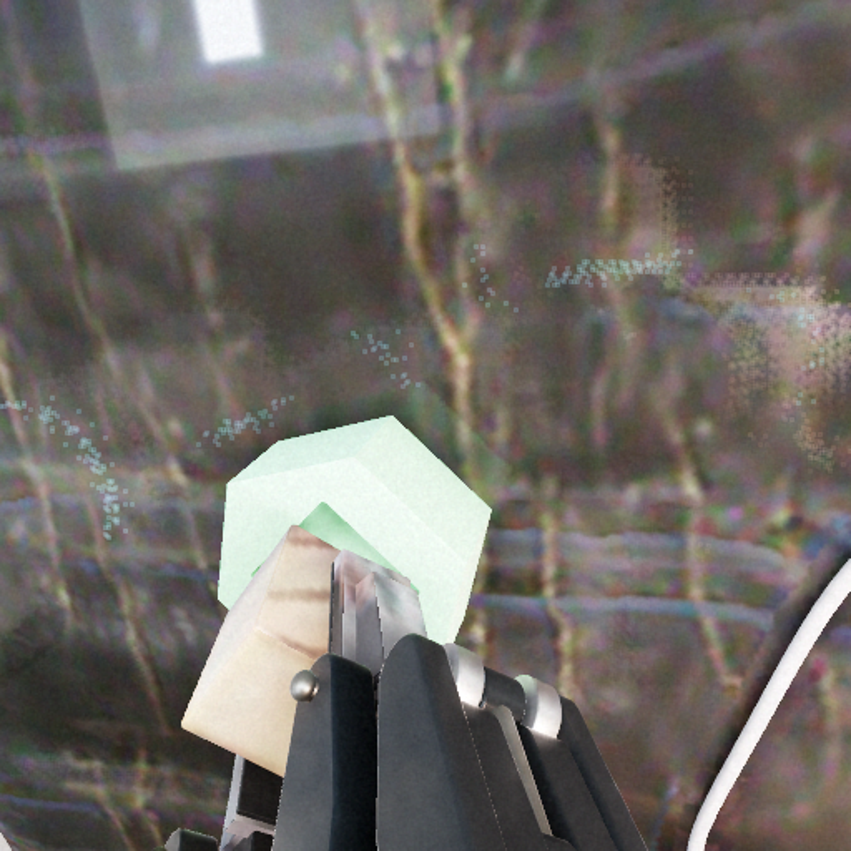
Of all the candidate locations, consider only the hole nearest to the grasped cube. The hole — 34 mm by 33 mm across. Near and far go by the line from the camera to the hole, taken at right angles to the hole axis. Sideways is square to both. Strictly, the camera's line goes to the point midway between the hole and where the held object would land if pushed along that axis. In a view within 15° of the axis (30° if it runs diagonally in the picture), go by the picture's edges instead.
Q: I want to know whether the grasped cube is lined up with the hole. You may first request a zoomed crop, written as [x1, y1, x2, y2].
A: [230, 340, 650, 760]
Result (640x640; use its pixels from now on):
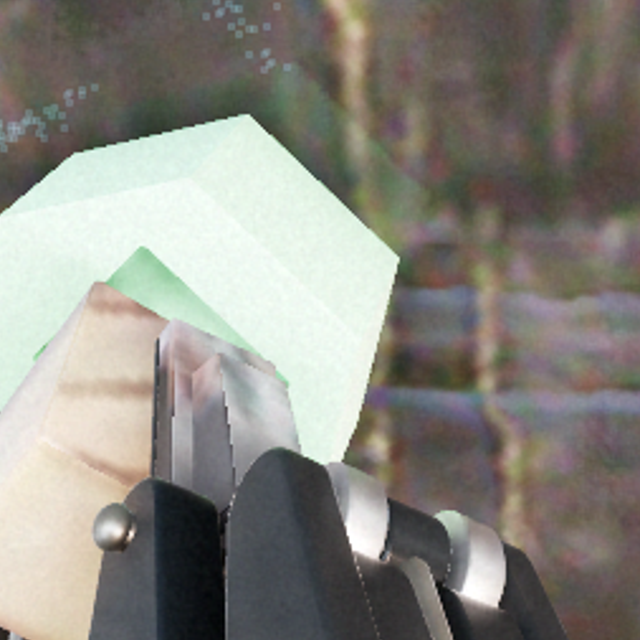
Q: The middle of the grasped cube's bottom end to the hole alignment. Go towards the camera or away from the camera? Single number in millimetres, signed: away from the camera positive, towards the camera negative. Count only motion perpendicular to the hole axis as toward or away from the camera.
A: +9.5
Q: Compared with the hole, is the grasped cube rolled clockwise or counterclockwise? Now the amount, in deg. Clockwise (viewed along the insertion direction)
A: Counterclockwise, 6°
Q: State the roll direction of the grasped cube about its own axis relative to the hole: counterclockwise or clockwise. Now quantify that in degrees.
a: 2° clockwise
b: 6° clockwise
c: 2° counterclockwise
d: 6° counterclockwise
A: d
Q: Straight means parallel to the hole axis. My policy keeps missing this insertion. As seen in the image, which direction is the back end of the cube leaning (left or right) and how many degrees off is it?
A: Right, 14 degrees
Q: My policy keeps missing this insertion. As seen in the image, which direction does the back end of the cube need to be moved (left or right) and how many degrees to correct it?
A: Left, 14 degrees
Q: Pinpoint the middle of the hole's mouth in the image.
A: [157, 371]
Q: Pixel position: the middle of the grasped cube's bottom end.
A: [131, 395]
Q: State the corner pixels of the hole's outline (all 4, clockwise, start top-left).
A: [142, 243], [292, 384], [170, 488], [30, 358]
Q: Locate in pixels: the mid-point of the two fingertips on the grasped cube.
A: [148, 444]
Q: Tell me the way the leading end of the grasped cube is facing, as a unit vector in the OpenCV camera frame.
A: [0.05, -0.44, 0.90]
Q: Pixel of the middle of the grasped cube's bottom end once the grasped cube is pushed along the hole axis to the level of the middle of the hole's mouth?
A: [179, 330]
